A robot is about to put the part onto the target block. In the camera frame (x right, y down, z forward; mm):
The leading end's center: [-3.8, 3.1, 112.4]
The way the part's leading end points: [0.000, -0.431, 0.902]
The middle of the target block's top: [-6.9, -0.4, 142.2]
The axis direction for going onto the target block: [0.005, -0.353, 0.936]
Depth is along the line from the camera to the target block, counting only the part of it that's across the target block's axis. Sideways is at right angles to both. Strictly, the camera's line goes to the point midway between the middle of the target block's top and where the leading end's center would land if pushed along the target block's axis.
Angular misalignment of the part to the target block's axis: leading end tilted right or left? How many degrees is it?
Left, 1°

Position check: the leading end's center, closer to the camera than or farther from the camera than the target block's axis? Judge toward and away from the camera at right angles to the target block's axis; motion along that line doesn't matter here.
Closer

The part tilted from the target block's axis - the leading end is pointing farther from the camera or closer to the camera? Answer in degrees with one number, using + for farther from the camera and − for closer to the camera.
-5

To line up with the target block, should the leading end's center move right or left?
Left
